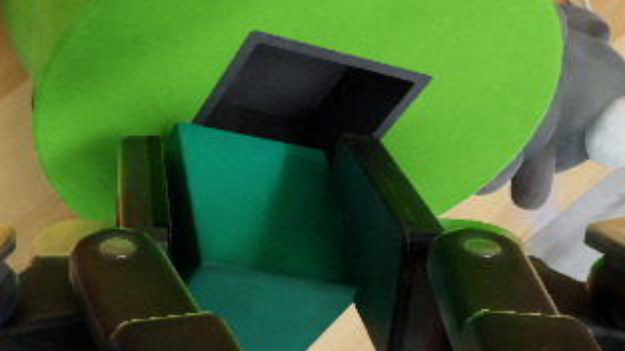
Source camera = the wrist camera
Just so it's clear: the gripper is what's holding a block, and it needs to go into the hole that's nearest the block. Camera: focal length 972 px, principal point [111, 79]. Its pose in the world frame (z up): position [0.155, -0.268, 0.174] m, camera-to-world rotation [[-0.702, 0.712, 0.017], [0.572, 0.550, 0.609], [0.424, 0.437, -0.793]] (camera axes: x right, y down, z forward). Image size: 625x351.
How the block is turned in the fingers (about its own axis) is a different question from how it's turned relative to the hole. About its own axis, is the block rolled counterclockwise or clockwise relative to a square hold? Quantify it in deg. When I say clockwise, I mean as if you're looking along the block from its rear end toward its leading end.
clockwise, 18°
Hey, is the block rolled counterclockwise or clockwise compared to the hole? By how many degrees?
0°
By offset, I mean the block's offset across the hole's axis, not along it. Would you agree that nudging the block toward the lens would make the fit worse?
No
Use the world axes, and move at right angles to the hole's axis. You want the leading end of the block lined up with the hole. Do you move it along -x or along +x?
-x
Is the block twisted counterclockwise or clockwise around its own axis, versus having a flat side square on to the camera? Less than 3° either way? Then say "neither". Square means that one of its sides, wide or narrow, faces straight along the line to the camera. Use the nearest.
clockwise
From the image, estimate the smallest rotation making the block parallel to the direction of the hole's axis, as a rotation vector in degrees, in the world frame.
[0, 1, 0]
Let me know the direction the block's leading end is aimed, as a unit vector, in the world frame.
[-0.43, -0.01, -0.90]
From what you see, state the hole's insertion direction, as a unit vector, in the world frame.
[-0.45, 0.00, -0.89]
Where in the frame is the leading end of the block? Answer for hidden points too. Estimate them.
[216, 185]
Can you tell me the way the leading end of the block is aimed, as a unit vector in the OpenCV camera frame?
[-0.08, -0.70, 0.70]
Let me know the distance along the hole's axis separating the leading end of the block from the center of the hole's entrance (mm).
1.6 mm
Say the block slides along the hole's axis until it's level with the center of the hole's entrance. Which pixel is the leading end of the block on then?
[215, 178]
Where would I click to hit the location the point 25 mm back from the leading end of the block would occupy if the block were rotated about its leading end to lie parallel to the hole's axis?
[237, 305]
